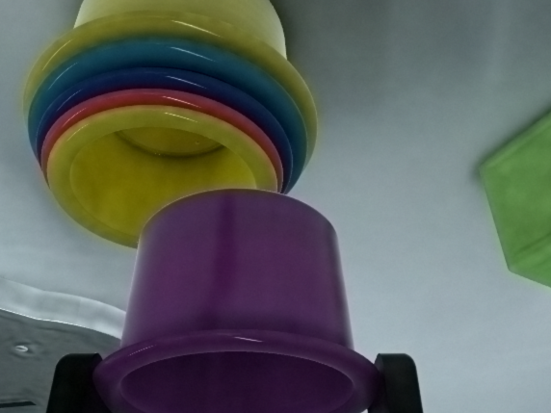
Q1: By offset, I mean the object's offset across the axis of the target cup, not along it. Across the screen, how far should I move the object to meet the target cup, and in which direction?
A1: 21 mm to the left
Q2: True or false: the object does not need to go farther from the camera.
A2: False
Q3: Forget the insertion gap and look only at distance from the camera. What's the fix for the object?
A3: Move it away from the camera.
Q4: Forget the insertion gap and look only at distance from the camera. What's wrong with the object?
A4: Too close to the camera.
